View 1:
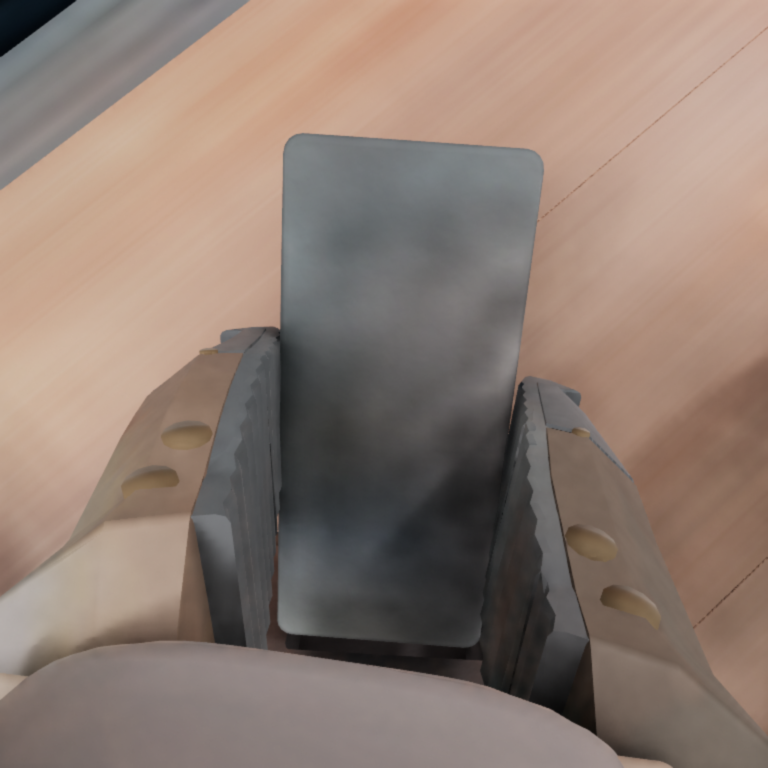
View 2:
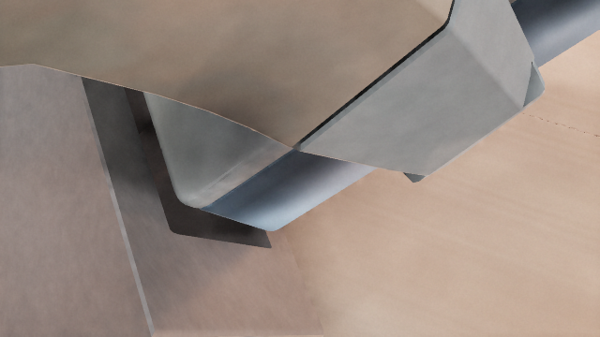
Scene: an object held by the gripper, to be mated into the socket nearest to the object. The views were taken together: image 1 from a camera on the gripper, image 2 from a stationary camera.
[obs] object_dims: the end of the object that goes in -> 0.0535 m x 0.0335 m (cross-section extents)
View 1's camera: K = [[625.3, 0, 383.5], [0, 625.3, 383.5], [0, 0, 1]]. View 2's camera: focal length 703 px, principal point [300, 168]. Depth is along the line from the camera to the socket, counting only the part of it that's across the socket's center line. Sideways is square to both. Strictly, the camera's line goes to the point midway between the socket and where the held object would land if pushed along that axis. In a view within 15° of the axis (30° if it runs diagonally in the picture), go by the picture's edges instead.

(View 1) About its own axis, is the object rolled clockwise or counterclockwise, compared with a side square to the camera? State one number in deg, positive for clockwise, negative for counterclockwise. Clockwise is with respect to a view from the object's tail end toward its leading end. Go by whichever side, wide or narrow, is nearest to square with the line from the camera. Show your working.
Across its leading end, its midline runs from [290, 595] to [469, 609]
Square to the camera, that would run from [290, 595] to [469, 610]
So it's rolled about 1° counterclockwise
=> -1
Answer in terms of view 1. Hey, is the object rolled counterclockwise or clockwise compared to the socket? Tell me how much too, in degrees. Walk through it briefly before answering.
Across its leading end, its midline runs from [290, 595] to [469, 609]
Matched to the socket, that would run from [290, 597] to [469, 608]
So it's rolled about 1° clockwise
=> 1° clockwise
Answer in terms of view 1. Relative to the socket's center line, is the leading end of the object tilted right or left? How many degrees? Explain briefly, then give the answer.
Leading end at [380, 602]
50 mm back along its center line: [392, 442]
If it were straight, that would be at [391, 449]
The difference has a component of 0.7 px right
At about 3.88 px/mm, that's 0.7 / 3.88 = 0.2 mm
Its tail end leans asin(0.2 / 50) = 0° that way
=> 0°
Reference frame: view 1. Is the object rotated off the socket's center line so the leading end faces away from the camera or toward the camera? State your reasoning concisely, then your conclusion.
Leading end at [380, 602]
50 mm back along its center line: [392, 442]
If it were straight, that would be at [391, 449]
The difference has a component of 7.9 px away from the camera
At about 1.87 px/mm, that's 7.9 / 1.87 = 4.2 mm
Its tail end leans asin(4.2 / 50) = 5° that way, so its leading end points toward the camera
=> Toward
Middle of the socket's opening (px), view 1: [387, 608]
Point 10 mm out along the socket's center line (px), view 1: [389, 580]
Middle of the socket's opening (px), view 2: [190, 142]
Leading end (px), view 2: [192, 129]
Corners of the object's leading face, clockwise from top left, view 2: [117, 20], [205, 71], [266, 234], [175, 207]
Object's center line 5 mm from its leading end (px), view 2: [208, 117]
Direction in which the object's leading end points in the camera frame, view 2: [-0.79, 0.51, 0.33]
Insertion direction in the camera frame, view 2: [-0.74, 0.54, 0.40]
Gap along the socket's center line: 2.2 mm
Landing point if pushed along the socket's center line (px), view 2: [186, 134]
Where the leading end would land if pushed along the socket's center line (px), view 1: [379, 608]
